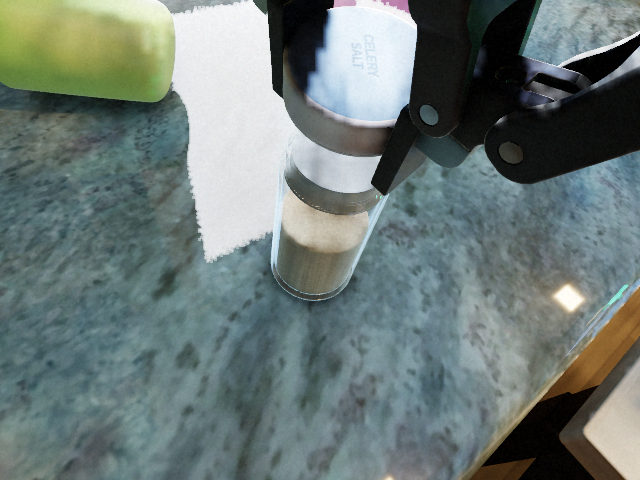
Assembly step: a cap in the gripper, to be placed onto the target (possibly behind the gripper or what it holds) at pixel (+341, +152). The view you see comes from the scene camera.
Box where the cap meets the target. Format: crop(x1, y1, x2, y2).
crop(170, 0, 420, 250)
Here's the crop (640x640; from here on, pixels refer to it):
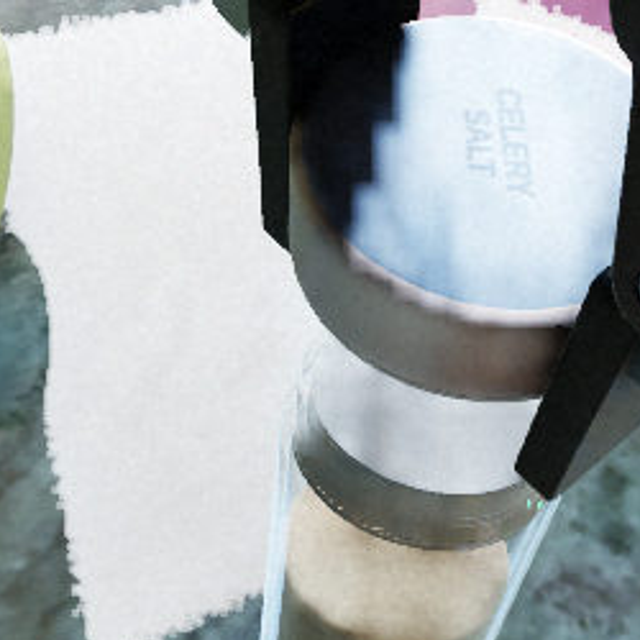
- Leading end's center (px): (476, 250)
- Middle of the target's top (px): (439, 390)
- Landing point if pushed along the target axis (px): (438, 391)
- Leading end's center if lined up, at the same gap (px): (477, 248)
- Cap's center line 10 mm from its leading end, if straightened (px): (496, 175)

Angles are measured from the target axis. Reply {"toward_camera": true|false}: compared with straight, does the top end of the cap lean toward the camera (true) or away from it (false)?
{"toward_camera": true}

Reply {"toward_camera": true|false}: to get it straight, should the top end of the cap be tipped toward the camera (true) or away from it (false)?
{"toward_camera": false}

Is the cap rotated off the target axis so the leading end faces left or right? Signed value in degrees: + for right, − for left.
0.9
